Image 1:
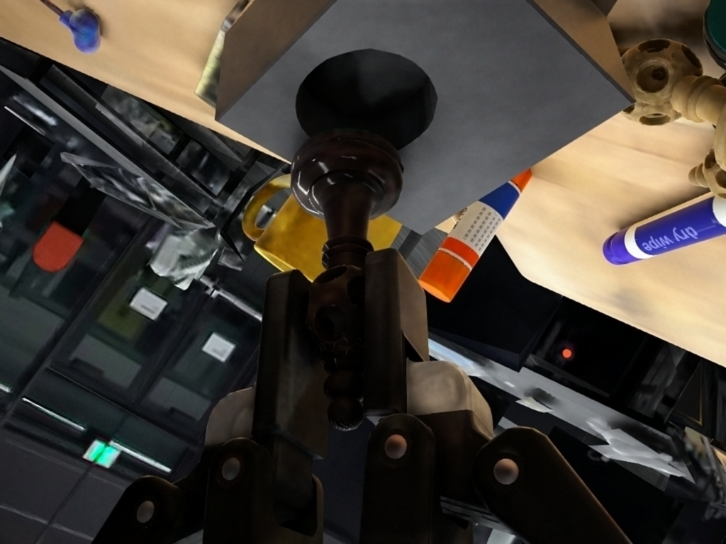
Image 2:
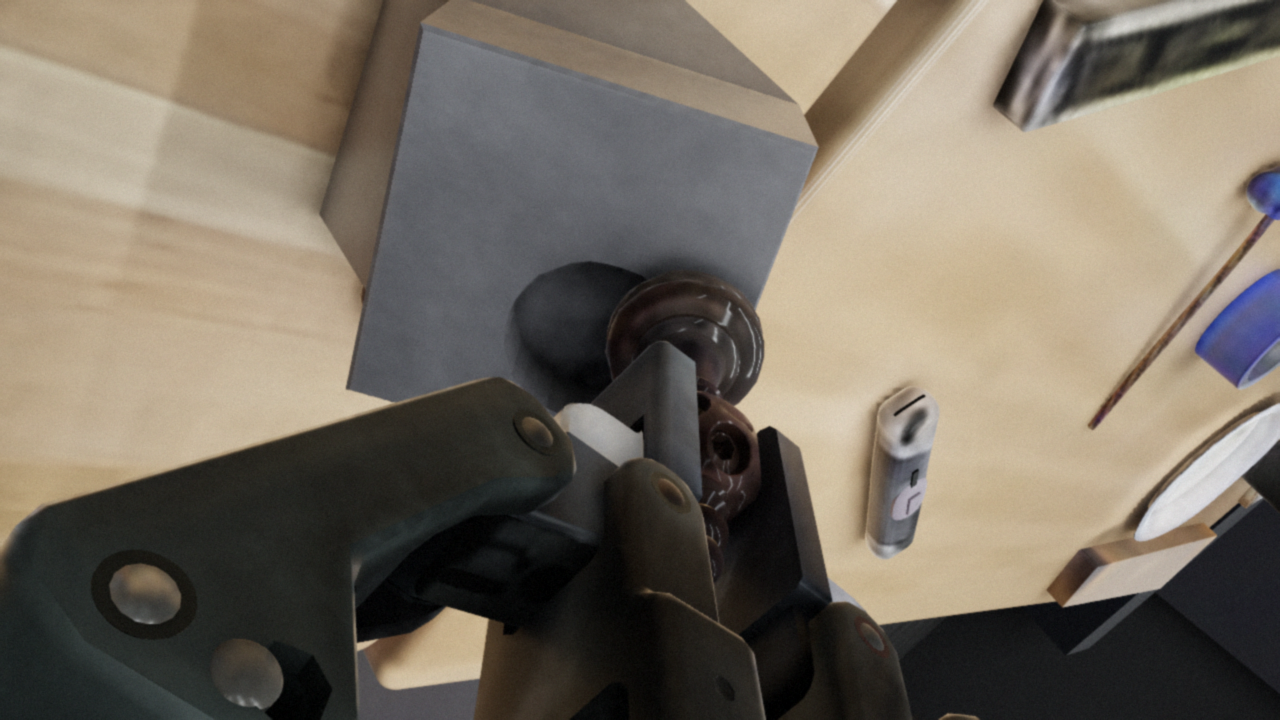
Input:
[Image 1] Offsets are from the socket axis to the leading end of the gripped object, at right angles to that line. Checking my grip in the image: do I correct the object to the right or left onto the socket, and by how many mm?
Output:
Right, 5.2 mm
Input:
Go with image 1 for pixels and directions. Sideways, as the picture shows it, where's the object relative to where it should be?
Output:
Too far left
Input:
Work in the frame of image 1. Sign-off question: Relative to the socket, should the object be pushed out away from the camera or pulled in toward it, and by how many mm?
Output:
In toward the camera, 16.9 mm
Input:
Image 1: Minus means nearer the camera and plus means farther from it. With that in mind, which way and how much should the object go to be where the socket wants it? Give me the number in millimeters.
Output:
-16.9 mm
